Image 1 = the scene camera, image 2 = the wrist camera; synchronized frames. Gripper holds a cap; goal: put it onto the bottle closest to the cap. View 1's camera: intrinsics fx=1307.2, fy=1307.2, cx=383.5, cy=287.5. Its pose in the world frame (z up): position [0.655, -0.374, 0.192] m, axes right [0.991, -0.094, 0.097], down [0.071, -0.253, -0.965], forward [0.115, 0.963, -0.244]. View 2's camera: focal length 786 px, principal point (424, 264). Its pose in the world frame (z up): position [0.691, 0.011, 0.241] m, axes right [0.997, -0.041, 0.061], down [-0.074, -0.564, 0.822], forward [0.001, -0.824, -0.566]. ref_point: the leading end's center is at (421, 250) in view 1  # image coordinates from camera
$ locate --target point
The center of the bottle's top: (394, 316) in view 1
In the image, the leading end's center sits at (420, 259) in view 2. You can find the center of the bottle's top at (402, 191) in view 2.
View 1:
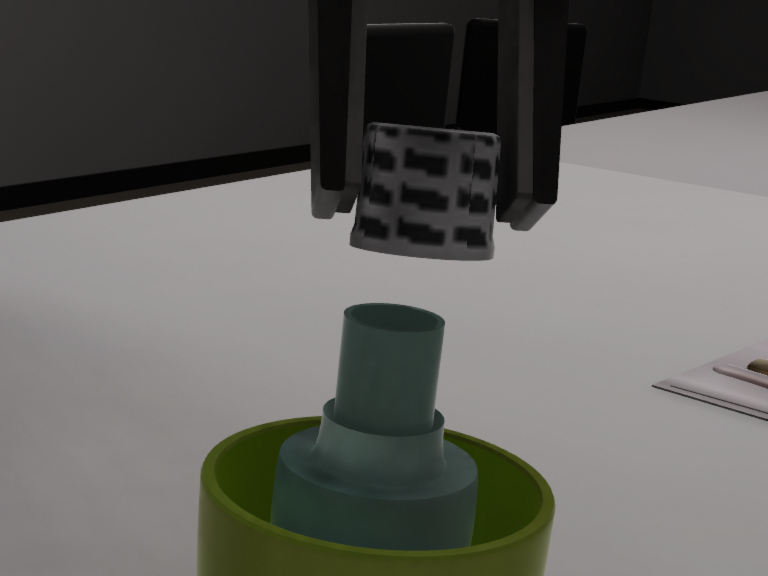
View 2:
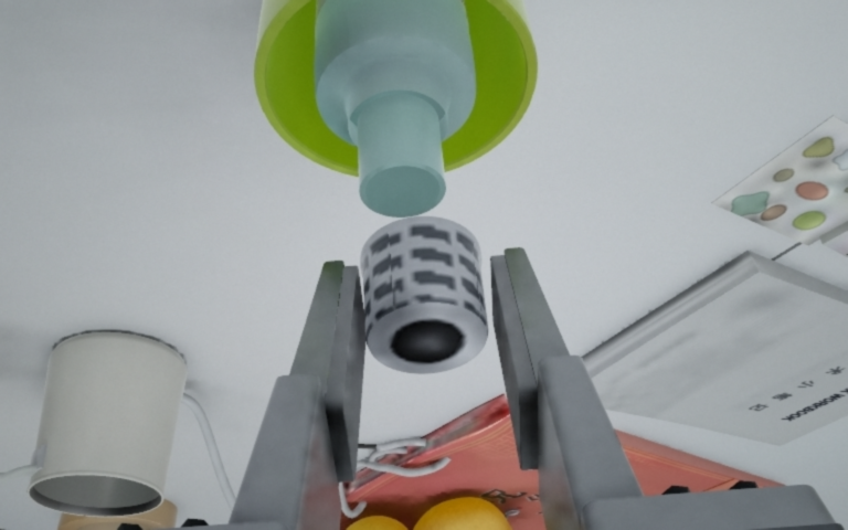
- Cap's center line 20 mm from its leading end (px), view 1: (431, 144)
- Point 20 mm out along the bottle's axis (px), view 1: (404, 217)
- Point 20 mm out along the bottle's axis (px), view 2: (407, 262)
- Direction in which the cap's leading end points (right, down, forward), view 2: [-0.06, -0.75, 0.66]
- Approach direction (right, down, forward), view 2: [-0.06, -0.82, 0.57]
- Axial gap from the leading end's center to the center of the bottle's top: 15.0 mm
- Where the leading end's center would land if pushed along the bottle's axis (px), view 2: (417, 207)
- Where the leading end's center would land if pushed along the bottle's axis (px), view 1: (413, 326)
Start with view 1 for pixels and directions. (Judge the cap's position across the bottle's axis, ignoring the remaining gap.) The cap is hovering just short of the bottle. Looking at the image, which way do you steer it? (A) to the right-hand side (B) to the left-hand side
B
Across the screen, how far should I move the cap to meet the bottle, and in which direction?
3.8 mm to the left
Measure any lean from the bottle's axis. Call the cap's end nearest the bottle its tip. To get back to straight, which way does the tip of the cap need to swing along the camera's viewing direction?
Away from the camera
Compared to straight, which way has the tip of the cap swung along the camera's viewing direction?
Toward the camera
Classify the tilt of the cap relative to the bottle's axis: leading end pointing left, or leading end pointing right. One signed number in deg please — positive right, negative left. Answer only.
1
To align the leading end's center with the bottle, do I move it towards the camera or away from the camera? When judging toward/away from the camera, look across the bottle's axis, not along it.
Away
